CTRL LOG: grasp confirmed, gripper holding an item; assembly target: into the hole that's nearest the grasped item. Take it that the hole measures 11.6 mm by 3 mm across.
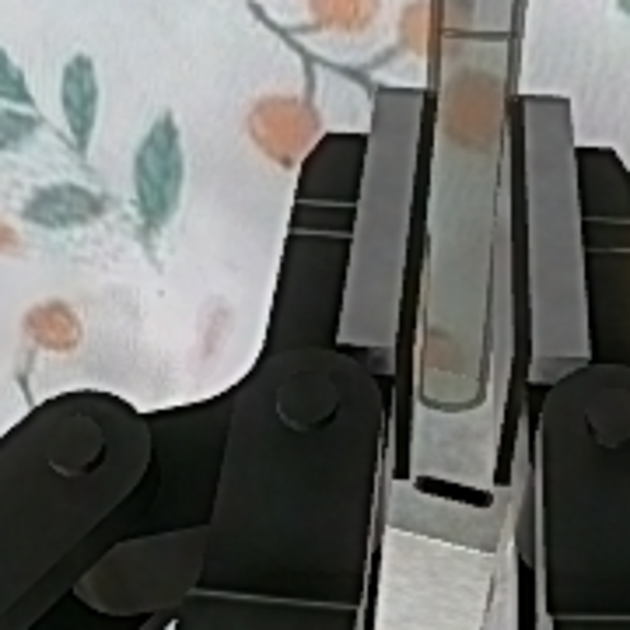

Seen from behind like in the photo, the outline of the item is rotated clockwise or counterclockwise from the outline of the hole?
counterclockwise
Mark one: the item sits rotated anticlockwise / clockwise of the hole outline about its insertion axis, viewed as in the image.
anticlockwise
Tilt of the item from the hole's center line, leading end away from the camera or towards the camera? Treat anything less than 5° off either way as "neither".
neither
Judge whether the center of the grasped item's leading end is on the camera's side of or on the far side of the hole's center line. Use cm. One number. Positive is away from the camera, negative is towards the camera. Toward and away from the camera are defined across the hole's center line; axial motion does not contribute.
-0.19
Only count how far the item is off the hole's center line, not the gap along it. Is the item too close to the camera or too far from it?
Too close
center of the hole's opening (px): (453, 491)
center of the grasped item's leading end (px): (449, 409)
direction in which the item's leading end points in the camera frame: [-0.02, 0.62, 0.79]
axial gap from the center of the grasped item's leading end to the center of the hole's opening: 2.93 cm
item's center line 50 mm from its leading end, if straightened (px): (469, 176)
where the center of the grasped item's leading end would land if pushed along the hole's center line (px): (440, 500)
